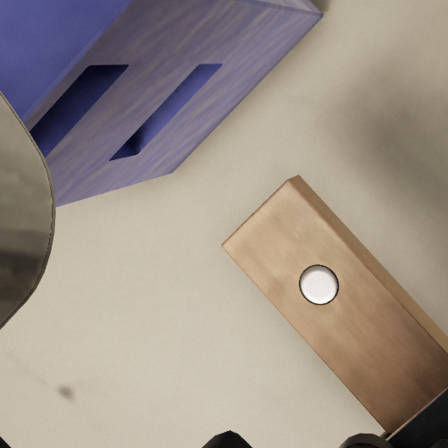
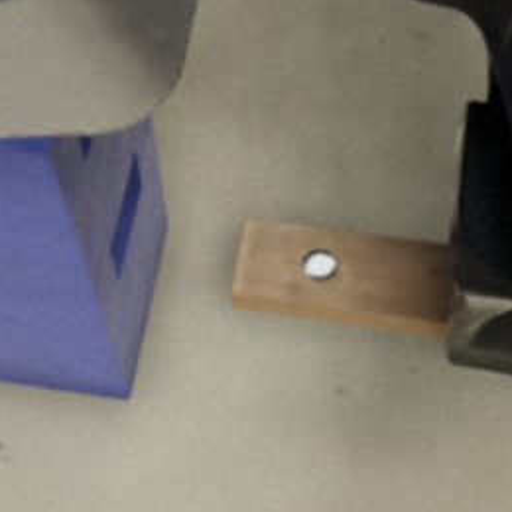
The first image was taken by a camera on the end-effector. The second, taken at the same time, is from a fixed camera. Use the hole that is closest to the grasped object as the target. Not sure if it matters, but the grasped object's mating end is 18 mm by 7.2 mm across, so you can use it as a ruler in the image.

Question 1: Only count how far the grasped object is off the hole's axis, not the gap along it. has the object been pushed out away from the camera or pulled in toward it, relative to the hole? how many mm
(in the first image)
pushed out away from the camera, 8.5 mm

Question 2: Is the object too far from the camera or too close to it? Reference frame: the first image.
Too far from the camera, by 8.5 mm.
